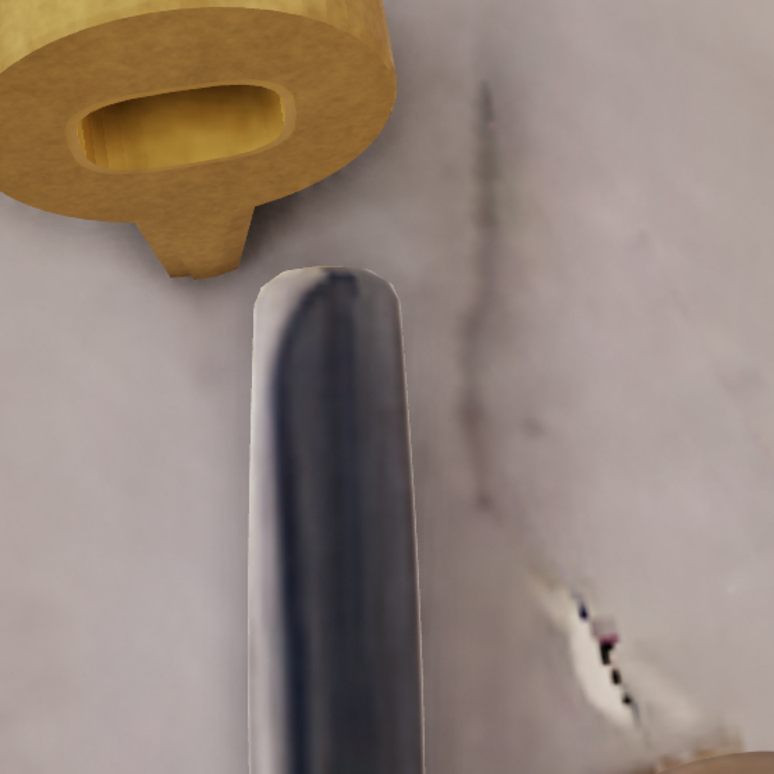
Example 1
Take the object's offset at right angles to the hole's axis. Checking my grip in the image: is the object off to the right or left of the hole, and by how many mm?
Right, 10.2 mm

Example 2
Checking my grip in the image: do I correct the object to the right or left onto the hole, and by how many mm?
Left, 10.2 mm

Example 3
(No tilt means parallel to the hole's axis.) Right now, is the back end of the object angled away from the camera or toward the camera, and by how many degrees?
Away from the camera, 3 degrees

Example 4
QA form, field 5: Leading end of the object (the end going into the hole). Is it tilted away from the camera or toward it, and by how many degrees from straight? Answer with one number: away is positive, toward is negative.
-3°

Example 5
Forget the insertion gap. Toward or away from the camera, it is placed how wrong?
Too far away from the camera

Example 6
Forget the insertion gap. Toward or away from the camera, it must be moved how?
Toward the camera

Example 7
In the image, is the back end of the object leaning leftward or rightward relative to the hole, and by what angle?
Leftward, 8°

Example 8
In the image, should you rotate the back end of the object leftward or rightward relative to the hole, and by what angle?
Rightward, 8°
